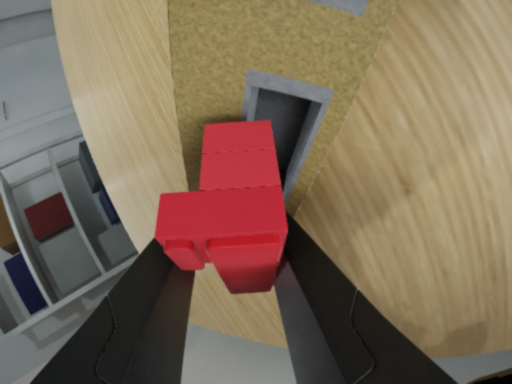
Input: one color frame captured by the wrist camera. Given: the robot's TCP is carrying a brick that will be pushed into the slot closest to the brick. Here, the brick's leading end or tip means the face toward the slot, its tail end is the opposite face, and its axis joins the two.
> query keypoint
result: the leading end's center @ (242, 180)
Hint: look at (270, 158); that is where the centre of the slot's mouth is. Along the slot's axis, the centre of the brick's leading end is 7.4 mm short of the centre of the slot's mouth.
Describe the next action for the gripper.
Tilt the brick's tail end 16° left, pivoting on its leading end. Turn it 8° clockwise, as seen from its tail end. Move the brick 0.7 cm right and 0.5 cm towards the camera. Then slide it straight in.

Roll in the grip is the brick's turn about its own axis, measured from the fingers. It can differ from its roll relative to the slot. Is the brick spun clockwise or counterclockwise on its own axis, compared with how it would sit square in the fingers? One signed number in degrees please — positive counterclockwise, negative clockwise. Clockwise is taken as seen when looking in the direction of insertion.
4
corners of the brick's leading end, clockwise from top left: (204, 124), (270, 119), (265, 214), (225, 217)
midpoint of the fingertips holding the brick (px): (237, 213)
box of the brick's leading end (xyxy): [204, 119, 270, 217]
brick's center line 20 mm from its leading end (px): (245, 239)
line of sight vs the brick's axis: 54°
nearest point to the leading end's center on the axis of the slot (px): (266, 176)
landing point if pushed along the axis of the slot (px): (247, 162)
